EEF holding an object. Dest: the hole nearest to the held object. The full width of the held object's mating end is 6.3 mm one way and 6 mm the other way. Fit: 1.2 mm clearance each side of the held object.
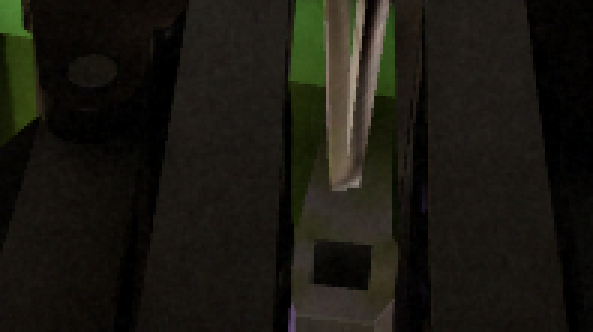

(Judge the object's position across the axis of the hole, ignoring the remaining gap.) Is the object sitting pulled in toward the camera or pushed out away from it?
Pulled in toward the camera, 1.5 mm.

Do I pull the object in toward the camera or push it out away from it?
Push it out away from the camera, 1.5 mm.

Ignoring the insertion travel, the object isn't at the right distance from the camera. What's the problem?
It's too close to the camera.

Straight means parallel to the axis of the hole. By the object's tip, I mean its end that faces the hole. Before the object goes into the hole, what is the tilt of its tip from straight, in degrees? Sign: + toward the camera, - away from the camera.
-8°

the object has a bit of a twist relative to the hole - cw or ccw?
ccw
